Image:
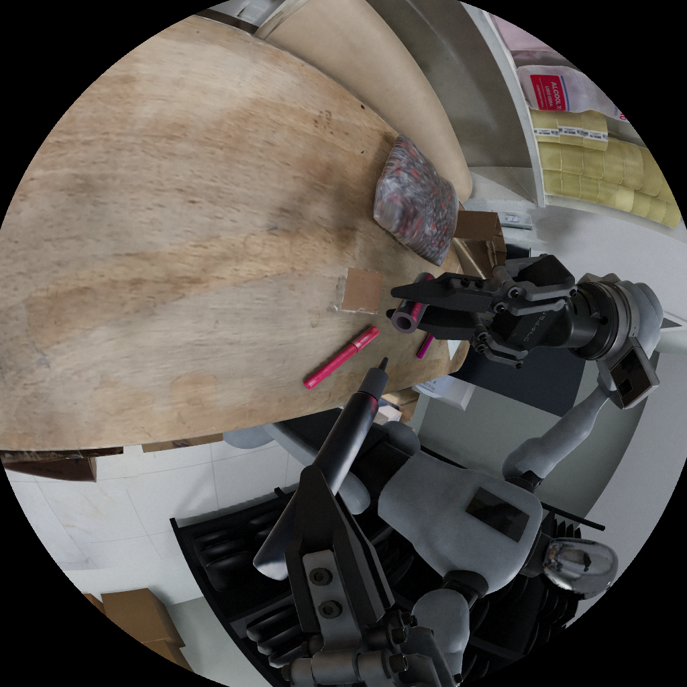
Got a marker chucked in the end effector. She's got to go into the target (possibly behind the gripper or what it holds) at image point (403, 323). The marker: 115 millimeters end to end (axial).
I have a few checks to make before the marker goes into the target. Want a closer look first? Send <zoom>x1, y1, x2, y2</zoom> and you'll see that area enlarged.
<zoom>330, 300, 450, 420</zoom>
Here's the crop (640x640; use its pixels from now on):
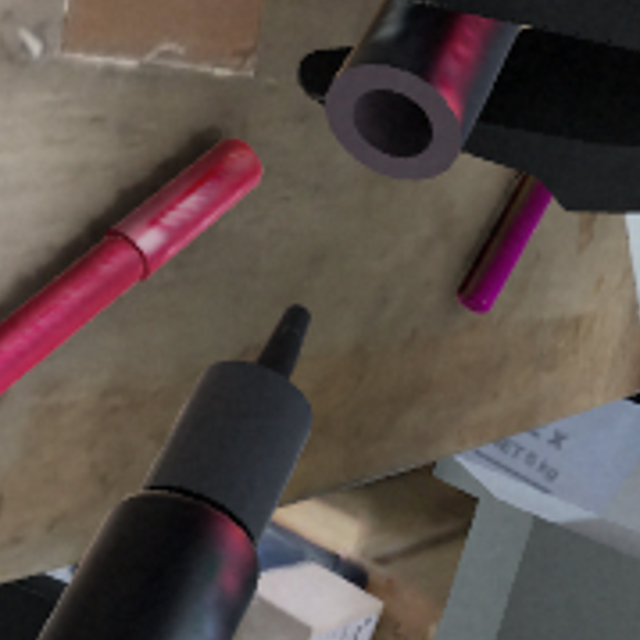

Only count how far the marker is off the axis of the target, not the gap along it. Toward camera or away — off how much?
9 mm away from the camera.

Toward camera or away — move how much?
9 mm toward the camera.
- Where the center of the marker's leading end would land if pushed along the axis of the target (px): [373, 180]
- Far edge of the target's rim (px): [377, 150]
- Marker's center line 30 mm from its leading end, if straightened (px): [158, 550]

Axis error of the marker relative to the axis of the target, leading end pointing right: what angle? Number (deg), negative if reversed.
-3

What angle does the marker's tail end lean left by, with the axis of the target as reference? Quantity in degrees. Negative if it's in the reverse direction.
-3
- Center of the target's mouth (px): [392, 124]
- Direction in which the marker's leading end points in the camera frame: [0.44, -0.65, 0.62]
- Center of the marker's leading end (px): [298, 312]

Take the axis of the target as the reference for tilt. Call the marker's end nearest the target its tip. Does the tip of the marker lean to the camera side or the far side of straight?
It leans to the far side, by 4°.
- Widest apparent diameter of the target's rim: 86 px
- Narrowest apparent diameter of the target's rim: 61 px
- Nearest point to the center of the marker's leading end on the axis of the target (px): [316, 257]
